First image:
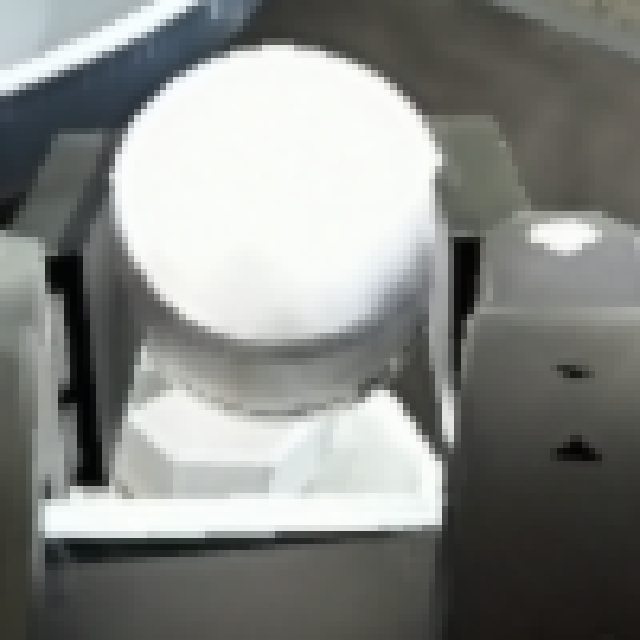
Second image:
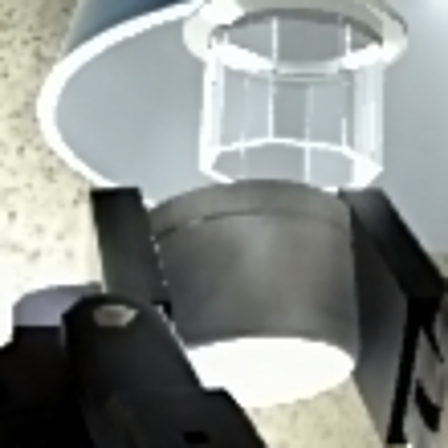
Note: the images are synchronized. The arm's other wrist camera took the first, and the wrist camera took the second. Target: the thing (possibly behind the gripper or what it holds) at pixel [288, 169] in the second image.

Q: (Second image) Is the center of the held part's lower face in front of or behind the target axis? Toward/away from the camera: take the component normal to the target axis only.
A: Behind
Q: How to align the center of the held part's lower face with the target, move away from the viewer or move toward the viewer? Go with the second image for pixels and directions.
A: Toward
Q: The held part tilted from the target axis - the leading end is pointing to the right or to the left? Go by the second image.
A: Left
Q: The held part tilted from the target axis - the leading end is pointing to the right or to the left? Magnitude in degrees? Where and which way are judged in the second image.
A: 9° left
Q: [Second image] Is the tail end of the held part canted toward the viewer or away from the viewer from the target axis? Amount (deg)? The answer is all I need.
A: 12° toward
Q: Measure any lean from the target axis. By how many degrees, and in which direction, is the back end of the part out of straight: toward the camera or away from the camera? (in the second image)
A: 12°, toward the camera
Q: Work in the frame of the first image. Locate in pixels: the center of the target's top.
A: (224, 355)
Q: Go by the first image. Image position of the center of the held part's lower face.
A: (281, 275)
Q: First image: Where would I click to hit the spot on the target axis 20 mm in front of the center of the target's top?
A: (234, 254)
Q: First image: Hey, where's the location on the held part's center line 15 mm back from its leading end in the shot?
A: (276, 224)
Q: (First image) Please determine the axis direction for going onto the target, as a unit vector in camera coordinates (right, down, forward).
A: [-0.10, 0.56, 0.82]
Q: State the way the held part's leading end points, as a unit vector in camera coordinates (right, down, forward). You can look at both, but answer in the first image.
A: [0.01, 0.36, 0.93]
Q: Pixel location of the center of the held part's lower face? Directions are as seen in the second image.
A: (241, 230)
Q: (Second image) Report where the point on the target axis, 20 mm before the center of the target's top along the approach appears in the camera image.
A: (279, 308)
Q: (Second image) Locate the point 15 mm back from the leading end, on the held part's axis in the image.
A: (249, 327)
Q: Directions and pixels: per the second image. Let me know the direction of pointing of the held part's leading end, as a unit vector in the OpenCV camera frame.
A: [-0.01, -0.89, 0.45]
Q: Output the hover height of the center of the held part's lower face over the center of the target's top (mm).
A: 8.4
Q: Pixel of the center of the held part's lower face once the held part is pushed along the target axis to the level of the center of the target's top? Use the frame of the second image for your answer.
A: (244, 174)
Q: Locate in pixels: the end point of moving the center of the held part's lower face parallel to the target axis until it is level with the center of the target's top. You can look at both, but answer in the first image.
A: (275, 315)
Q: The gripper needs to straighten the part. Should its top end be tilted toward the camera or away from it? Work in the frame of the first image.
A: away
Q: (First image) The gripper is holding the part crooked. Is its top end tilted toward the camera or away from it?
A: toward
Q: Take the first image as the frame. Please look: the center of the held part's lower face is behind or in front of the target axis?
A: Behind
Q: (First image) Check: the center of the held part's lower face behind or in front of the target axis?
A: Behind
